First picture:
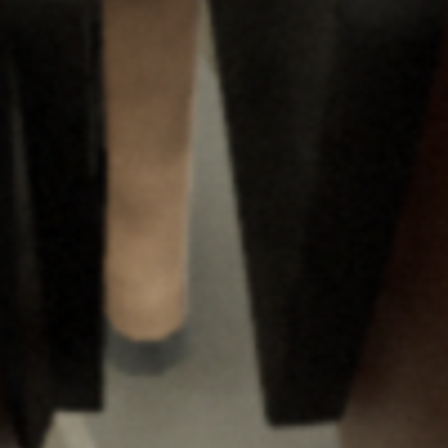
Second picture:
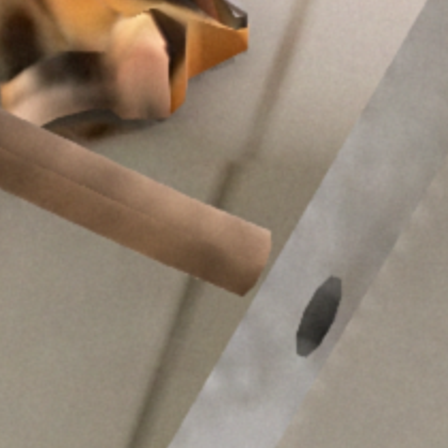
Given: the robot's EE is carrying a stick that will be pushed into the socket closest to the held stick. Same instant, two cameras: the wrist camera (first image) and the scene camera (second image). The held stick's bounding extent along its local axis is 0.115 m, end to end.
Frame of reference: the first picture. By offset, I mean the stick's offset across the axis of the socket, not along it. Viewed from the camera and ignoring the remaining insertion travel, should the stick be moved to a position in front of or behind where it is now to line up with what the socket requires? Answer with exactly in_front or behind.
behind
